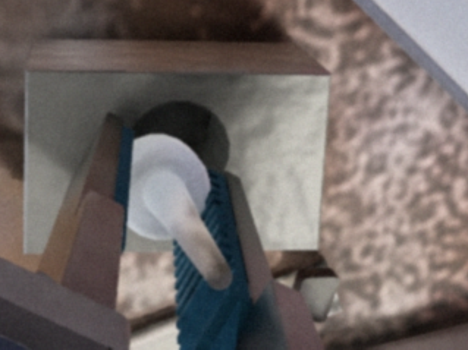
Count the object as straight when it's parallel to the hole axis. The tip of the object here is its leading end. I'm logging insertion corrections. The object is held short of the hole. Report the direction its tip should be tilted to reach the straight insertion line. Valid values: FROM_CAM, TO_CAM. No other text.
TO_CAM
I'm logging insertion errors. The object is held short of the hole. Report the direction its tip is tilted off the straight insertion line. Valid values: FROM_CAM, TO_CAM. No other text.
FROM_CAM
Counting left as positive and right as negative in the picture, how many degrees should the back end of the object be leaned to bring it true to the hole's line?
5°
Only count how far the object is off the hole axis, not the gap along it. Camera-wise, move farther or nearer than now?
Nearer
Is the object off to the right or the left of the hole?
It's off to the left.
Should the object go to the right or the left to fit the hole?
It should go to the right.
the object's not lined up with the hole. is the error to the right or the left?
to the left
